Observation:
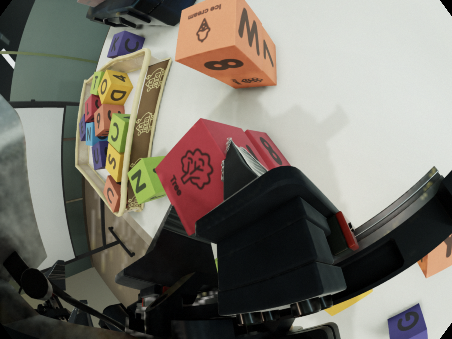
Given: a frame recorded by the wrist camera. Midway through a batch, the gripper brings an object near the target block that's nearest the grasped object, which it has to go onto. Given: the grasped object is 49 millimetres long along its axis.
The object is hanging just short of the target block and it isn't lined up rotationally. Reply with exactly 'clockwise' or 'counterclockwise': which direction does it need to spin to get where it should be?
counterclockwise

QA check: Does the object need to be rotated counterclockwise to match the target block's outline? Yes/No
Yes

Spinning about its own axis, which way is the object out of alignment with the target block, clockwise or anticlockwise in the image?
It's out clockwise.

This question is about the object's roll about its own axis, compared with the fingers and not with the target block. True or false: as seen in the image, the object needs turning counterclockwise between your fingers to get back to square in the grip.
True

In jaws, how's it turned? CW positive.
+2°

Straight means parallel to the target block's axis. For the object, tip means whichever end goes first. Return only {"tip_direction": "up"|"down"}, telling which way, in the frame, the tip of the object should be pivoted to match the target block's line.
{"tip_direction": "up"}
